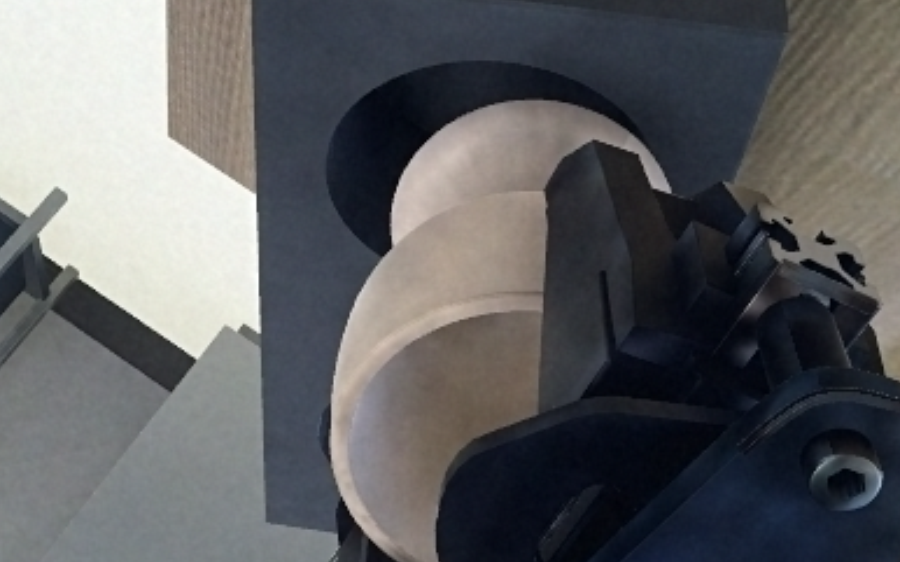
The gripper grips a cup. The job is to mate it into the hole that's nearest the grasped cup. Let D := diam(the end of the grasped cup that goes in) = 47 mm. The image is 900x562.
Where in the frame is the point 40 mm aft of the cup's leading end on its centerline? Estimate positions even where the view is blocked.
[528, 377]
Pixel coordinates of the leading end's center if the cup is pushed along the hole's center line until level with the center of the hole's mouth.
[534, 187]
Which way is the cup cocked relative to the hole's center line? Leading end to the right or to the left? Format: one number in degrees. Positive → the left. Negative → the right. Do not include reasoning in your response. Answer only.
+1.3
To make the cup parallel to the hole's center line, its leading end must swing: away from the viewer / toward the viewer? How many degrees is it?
toward, 18.7°
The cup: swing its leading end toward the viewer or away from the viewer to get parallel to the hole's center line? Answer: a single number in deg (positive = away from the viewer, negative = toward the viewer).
-18.7
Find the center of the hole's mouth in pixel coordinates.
[488, 187]
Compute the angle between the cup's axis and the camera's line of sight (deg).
29.4°
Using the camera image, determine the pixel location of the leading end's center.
[531, 224]
